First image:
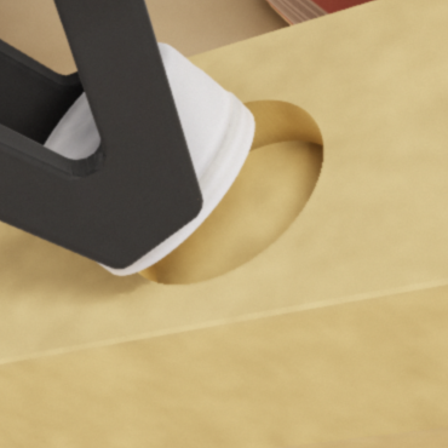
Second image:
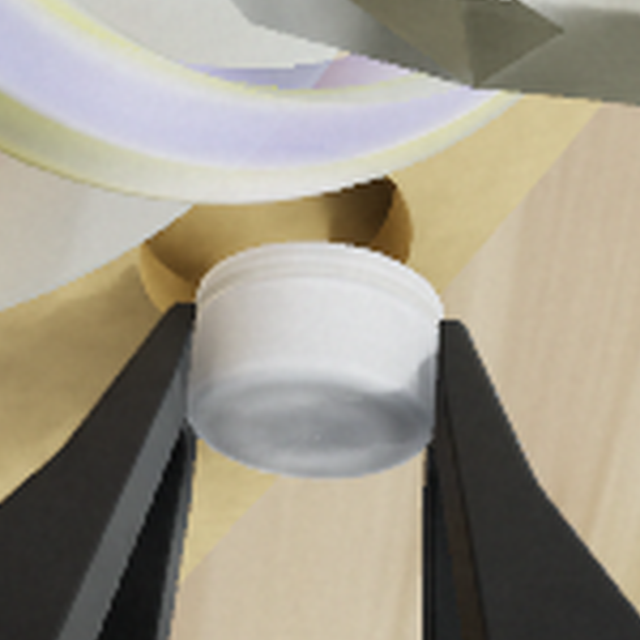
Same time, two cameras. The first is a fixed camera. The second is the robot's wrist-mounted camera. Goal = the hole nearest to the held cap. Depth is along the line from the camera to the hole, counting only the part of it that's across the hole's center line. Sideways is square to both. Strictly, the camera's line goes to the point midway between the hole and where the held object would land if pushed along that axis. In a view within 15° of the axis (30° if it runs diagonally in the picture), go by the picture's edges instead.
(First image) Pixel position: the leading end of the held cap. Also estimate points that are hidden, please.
(177, 189)

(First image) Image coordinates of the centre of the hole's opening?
(219, 188)

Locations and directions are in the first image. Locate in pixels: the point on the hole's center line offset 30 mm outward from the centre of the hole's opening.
(104, 49)

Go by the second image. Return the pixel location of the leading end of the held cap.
(319, 314)

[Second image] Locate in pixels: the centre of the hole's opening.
(277, 253)

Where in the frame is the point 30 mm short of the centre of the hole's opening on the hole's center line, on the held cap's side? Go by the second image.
(319, 449)

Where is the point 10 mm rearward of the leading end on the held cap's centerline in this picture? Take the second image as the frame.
(312, 386)

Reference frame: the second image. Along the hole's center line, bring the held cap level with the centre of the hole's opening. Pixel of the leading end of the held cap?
(309, 273)

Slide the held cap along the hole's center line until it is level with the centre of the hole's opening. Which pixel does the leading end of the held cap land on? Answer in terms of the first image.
(203, 220)

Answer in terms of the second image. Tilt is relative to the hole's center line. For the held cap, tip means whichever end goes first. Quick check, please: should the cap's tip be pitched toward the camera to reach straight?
No

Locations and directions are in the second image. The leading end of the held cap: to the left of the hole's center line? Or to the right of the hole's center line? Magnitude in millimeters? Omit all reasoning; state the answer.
3.3 mm right

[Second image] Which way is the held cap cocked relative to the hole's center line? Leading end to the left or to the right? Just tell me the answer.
Right

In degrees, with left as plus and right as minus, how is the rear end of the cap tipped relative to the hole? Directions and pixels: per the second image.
+15°

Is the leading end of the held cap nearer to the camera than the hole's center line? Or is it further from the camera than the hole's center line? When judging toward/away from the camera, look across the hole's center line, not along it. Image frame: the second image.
Further

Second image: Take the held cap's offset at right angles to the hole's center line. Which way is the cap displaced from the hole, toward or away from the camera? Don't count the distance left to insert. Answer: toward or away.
away

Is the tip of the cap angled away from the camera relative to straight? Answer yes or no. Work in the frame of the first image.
no

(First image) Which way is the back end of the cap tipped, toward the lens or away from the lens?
Away from the lens
